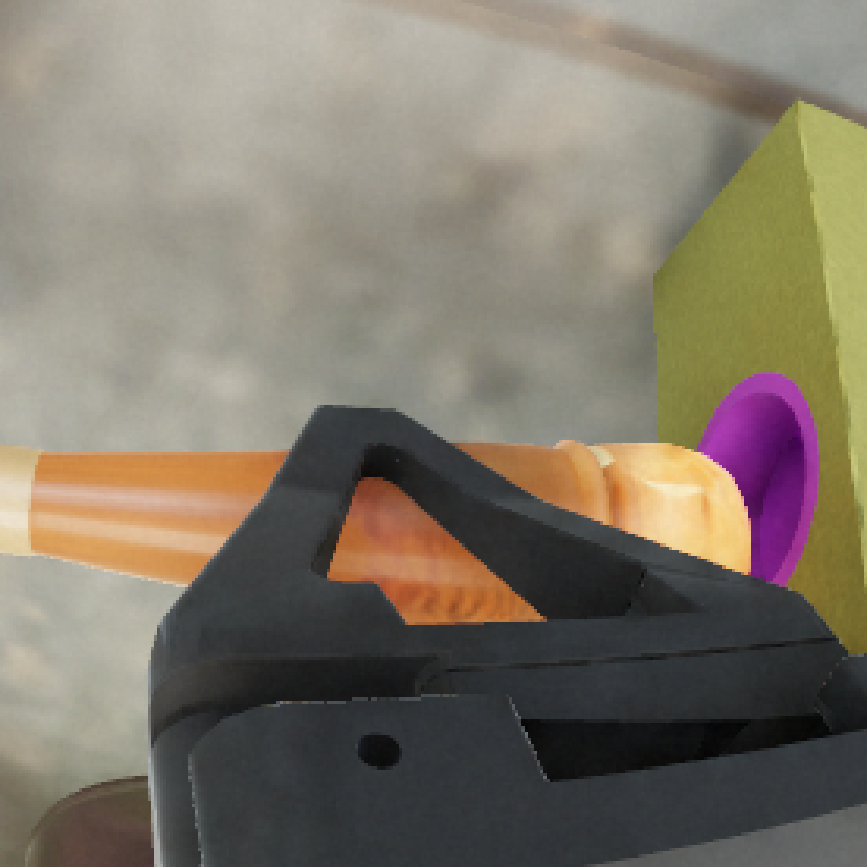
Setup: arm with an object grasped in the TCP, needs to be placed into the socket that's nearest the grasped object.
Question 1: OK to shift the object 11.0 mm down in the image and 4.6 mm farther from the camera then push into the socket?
Not yet. That move goes the wrong way. Swing the object's rear end 7 degrees up in the image, pivoting on its leading end. Shift the object 11.0 mm up in the image and 4.6 mm farther from the camera. Then guide it straight in.
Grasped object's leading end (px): x=709, y=553
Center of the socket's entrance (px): x=742, y=498
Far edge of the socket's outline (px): x=692, y=491
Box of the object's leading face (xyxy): [668, 463, 757, 643]
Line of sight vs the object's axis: 61 degrees
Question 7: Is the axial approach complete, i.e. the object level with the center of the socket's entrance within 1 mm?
No
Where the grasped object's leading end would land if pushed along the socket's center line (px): x=743, y=559
